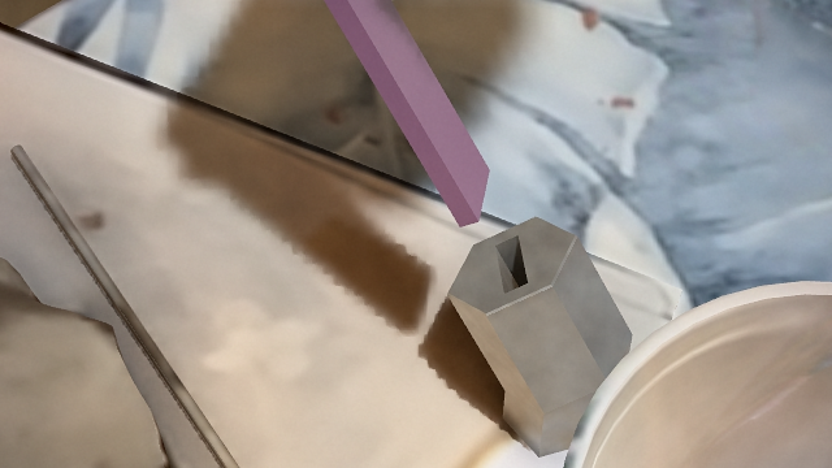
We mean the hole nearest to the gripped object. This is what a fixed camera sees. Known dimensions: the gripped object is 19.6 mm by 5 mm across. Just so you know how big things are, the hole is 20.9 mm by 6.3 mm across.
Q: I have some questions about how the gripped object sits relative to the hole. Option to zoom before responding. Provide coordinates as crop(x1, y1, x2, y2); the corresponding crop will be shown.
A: crop(250, 0, 700, 450)
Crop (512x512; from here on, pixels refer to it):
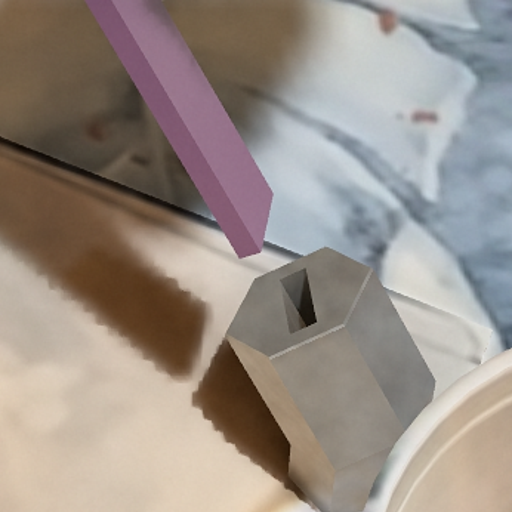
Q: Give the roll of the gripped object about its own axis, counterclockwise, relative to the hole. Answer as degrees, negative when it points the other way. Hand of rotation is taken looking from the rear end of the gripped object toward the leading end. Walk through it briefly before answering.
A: Across its leading end, its midline runs from (245,229) to (267,222)
Matched to the hole, that would run from (245,230) to (267,220)
So it's rolled about 15° clockwise
Answer: -15
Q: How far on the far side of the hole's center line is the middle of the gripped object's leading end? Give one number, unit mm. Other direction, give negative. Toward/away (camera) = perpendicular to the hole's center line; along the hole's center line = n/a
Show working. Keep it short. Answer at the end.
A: Leading end at (256,225), hole at (297,300)
Gap along the axis ≈ 26.4 mm
Pushed straight in, it lands at (309,317)
Its miss has a component of 20.7 px towards the camera
Scale that way ≈ 2.59 px/mm
Offset = 20.7 / 2.59 = 8.0 mm
Answer: -8.0
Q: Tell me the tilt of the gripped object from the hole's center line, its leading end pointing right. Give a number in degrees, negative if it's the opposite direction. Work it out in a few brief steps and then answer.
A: Leading end at (256,225)
50 mm back along its center line: (147,41)
If it were straight, that would be at (149,40)
The difference has a component of 1.6 px left
At about 5.03 px/mm, that's 1.6 / 5.03 = 0.3 mm
Its rear end leans asin(0.3 / 50) = 0° that way
Answer: 0
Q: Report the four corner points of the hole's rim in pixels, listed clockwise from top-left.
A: (279,279), (305,267), (316,322), (289,334)
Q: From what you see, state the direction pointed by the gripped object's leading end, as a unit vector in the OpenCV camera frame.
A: [0.44, 0.73, 0.52]
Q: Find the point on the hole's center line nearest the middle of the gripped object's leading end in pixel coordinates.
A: (245,209)
